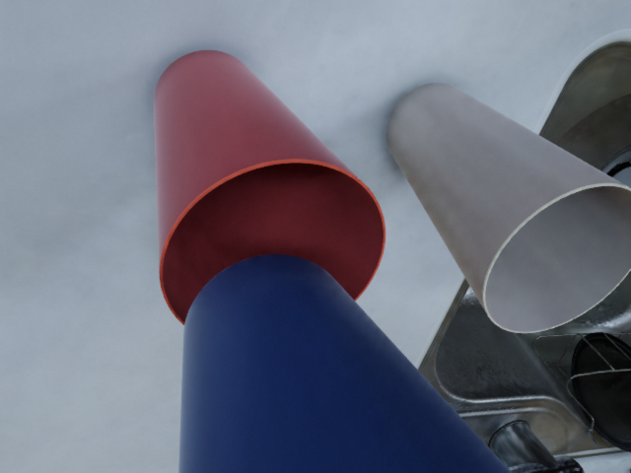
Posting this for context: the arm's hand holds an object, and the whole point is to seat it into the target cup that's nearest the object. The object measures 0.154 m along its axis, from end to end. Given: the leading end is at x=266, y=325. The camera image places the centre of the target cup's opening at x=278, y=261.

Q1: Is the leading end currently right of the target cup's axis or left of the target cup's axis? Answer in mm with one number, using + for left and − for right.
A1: 12.8
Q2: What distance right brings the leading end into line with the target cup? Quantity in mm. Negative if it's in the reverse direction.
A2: 12.8
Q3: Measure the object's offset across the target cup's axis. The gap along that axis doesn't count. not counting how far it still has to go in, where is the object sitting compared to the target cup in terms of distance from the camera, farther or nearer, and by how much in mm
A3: farther, 5.0 mm
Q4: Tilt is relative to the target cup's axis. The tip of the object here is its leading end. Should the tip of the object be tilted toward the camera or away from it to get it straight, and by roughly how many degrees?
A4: Toward the camera, 12°
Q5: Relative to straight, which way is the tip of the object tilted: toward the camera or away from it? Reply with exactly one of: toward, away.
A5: away
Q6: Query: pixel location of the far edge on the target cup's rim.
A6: x=305, y=333
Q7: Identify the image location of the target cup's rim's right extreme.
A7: x=382, y=219
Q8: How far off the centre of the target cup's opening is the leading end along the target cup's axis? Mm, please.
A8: 24.4 mm
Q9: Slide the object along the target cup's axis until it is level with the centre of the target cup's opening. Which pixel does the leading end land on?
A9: x=251, y=283
